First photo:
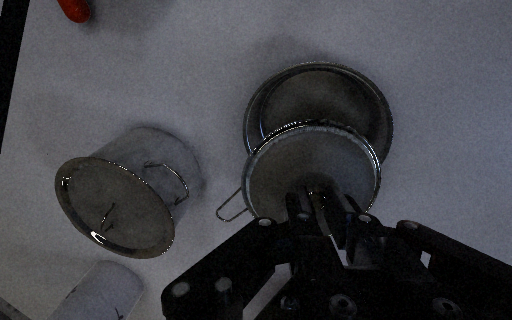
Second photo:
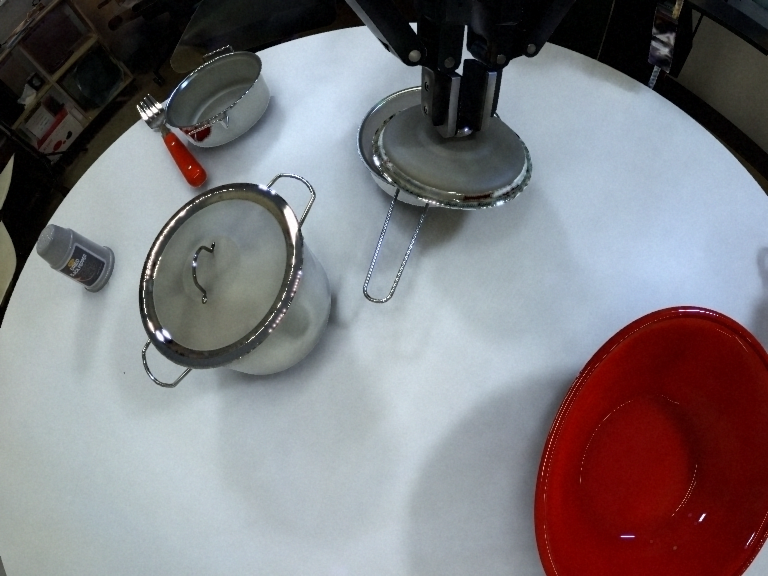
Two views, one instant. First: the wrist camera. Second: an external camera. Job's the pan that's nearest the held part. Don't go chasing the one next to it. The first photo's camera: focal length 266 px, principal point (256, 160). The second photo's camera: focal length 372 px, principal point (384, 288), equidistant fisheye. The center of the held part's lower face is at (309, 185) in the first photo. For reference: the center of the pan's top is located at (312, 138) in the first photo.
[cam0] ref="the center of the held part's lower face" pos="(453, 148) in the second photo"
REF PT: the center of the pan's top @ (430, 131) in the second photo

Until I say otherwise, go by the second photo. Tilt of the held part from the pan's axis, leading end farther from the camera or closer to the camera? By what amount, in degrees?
Closer, 10°
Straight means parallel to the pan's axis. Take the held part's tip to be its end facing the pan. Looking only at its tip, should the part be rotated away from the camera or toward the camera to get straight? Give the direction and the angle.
Away from the camera, 10°
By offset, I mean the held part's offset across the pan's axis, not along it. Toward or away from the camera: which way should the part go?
Away from the camera
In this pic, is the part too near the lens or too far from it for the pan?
Too near
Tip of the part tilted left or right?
Left
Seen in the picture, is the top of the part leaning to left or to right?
right
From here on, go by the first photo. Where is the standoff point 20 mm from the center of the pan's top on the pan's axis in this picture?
(311, 152)
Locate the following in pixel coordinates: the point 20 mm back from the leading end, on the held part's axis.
(314, 202)
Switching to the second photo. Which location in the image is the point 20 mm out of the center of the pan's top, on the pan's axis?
(429, 110)
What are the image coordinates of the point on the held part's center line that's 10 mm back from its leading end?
(456, 135)
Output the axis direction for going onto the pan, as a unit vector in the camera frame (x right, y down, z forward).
[0.15, 0.33, 0.93]
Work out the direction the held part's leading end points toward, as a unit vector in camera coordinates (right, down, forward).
[-0.01, 0.48, 0.88]
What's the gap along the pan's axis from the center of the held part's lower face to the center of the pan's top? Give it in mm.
13.2 mm
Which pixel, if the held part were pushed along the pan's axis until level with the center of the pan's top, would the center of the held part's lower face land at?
(453, 162)
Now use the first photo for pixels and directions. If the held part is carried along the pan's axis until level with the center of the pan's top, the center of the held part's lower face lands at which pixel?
(310, 175)
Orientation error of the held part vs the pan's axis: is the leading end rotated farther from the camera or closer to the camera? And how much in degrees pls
Farther, 5°
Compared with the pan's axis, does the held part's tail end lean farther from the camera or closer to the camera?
Closer
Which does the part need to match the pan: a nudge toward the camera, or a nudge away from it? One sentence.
It needs a nudge toward the camera.
